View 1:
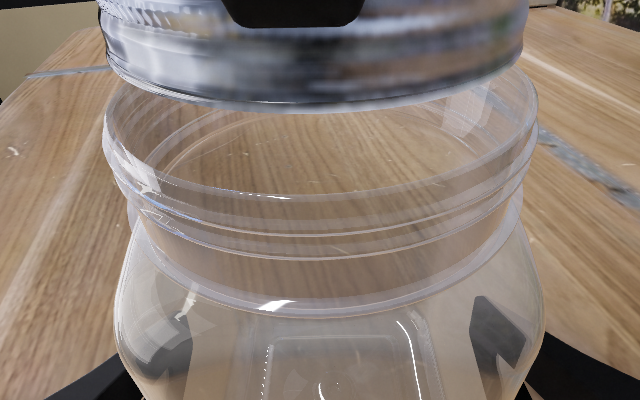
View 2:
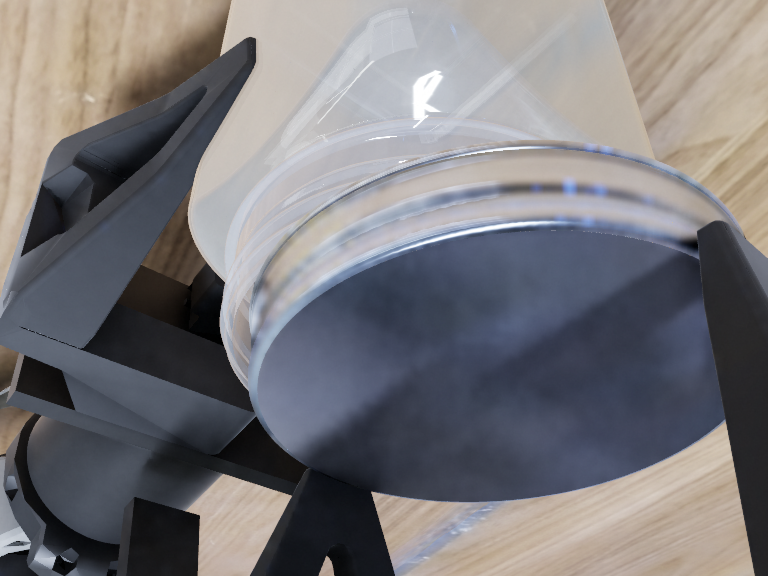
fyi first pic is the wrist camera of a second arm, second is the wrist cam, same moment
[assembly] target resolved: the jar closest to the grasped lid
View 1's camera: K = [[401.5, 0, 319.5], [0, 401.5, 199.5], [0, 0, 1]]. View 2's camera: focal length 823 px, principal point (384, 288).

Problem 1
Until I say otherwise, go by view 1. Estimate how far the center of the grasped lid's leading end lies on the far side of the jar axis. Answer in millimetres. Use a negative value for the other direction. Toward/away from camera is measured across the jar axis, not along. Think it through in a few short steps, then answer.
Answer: View 1: leading end at (314, 31), jar at (317, 76)
View 2: leading end at (495, 323), jar at (428, 353)
Let g be the gap along the axis, d the offset away from view 1's camera, and s the offset to the right in view 1
s ≈ -0.2 mm
In view 1 it looks 9.7 mm out along the axis: 0.94 g + 0.35 d = 9.7
In view 2 it looks -4.7 mm out along the axis: 0.82 g - 0.42 d + 0.39 s = -4.7
Solving: g = 3.6 mm, d = 18.0 mm
So: 18.0
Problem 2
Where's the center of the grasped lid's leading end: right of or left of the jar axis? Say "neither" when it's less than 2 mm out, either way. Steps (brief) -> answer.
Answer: Leading end at (314, 31), jar at (317, 76)
Gap along the axis ≈ 3.6 mm
Pushed straight on, it lands at (315, 47)
Its miss has a component of 0.7 px left
Scale that way ≈ 4.71 px/mm
Offset = 0.7 / 4.71 = 0.1 mm
So: neither
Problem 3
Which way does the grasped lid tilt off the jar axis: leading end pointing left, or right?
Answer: Left
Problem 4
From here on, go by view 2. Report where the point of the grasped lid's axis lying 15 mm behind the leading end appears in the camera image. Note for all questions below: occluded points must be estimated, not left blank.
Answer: (505, 396)
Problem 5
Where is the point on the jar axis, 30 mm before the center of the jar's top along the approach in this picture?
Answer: (435, 498)
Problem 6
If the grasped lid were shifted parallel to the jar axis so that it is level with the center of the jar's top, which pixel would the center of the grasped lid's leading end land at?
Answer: (493, 307)
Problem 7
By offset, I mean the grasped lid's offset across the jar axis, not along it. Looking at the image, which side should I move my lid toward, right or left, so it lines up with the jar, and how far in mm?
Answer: Left, 12.7 mm
